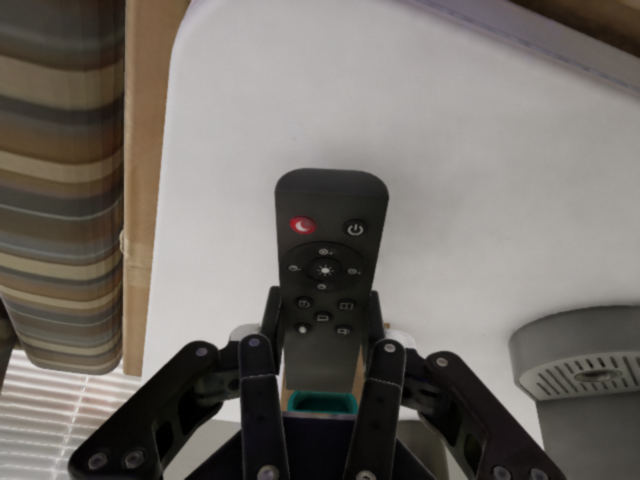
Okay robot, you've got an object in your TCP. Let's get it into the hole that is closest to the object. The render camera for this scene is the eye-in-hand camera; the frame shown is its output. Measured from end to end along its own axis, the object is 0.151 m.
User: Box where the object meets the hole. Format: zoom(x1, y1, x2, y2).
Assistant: zoom(130, 160, 410, 440)
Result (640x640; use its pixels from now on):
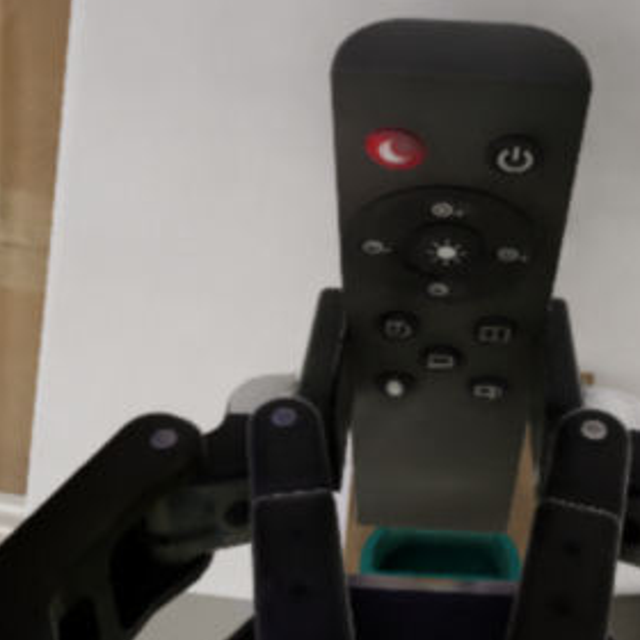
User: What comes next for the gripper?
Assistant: Tilt the object's tail end 9° toward the bottom of the picture, pivoting on its leading end. Move the object 2.9 mm to the right and 1.8 mm toward the bottom of the picture. Then push it straight in.
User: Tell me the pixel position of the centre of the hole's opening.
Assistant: [441, 547]
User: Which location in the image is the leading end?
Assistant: [432, 505]
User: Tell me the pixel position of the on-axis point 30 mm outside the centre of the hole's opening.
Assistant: [443, 517]
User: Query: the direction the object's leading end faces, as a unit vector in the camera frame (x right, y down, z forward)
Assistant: [-0.03, 0.68, 0.73]
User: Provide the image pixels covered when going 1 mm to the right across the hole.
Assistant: 3.6
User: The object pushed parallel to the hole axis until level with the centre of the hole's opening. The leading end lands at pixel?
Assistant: [431, 540]
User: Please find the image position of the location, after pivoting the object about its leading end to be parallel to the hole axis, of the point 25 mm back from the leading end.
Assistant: [434, 474]
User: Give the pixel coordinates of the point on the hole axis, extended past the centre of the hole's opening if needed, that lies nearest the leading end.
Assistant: [444, 512]
